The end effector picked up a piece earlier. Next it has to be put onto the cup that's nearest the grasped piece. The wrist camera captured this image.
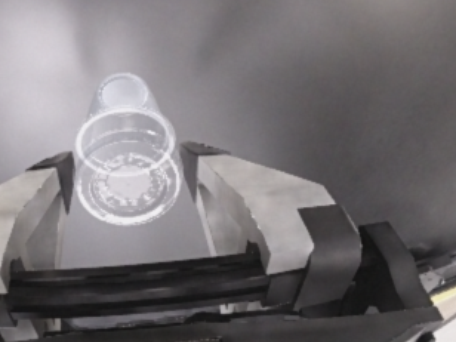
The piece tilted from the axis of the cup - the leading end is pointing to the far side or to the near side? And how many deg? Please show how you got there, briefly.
If it were straight, the piece would be seen about 51° from end-on
It's seen about 36° from end-on
Its tail end leans 51 - 36 = 15° to the near side, so its leading end points to the far side
Answer: 15° to the far side

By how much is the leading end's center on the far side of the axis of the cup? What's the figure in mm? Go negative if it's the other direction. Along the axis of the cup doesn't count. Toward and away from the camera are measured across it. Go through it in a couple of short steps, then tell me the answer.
Leading end at (128, 176), cup at (125, 145)
Gap along the axis ≈ 11.5 mm
Pushed straight on, it lands at (126, 156)
Its miss has a component of 11.2 px to the far side
Scale that way ≈ 1.56 px/mm
Offset = 11.2 / 1.56 = 7.2 mm
Answer: 7.2

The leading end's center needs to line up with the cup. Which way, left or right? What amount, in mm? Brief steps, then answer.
Leading end at (128, 176), cup at (125, 145)
Gap along the axis ≈ 11.5 mm
Pushed straight on, it lands at (126, 156)
Its miss has a component of 0.9 px right
Scale that way ≈ 2.29 px/mm
Offset = 0.9 / 2.29 = 0.4 mm
Answer: 0.4 mm left

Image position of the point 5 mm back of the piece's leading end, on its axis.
(128, 183)

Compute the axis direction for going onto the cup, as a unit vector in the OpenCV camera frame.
[-0.06, -0.77, 0.64]

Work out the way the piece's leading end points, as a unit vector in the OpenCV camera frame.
[-0.06, -0.58, 0.81]

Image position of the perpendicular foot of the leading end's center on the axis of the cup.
(126, 165)

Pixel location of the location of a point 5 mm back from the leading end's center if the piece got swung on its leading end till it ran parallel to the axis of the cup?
(128, 186)

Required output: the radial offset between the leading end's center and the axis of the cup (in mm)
7.2
